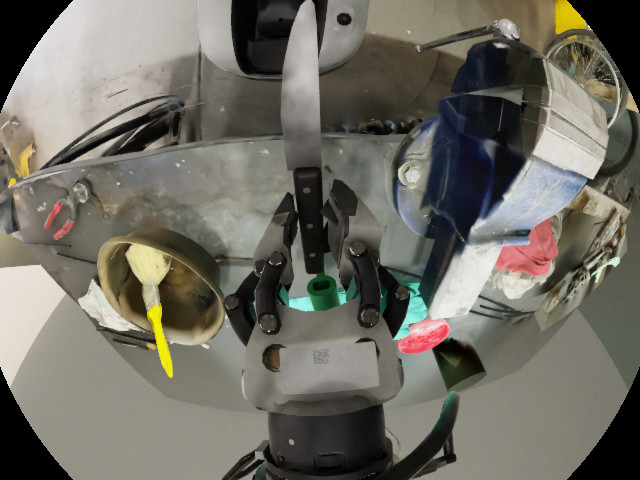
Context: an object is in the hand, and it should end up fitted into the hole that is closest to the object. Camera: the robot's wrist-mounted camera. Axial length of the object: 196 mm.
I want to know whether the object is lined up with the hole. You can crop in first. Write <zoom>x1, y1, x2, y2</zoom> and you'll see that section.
<zoom>260, 210, 390, 340</zoom>
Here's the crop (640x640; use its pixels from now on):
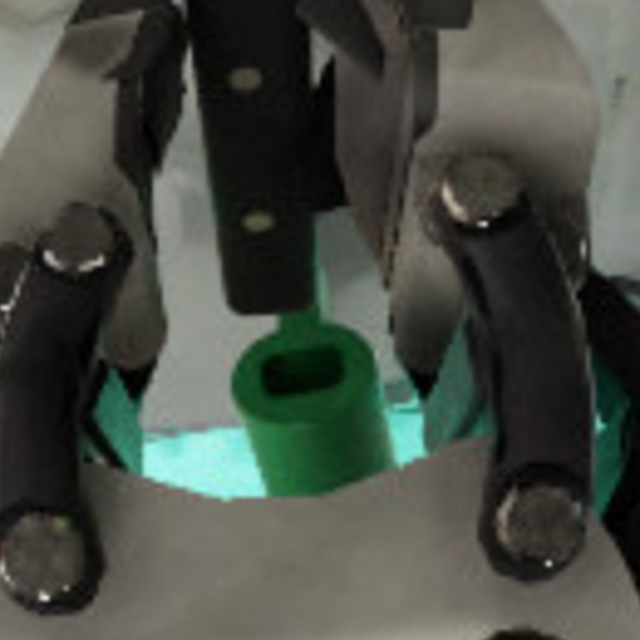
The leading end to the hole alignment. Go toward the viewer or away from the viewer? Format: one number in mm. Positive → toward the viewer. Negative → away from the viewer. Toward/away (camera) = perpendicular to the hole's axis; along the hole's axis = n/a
-8.4
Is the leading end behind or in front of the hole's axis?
In front
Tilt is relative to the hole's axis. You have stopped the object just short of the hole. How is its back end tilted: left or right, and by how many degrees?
Right, 6°
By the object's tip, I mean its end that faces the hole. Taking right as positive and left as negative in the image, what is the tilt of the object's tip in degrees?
-6°
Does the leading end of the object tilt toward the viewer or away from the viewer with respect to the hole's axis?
Away
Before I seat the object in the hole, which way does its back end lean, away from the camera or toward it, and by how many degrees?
Toward the camera, by 17 degrees.
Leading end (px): (272, 296)
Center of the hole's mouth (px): (302, 371)
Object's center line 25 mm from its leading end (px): (264, 210)
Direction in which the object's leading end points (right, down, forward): [0.03, 0.66, 0.75]
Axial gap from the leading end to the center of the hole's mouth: 28.2 mm
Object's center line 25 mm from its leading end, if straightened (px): (241, 186)
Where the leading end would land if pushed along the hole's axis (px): (302, 401)
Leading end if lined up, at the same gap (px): (273, 266)
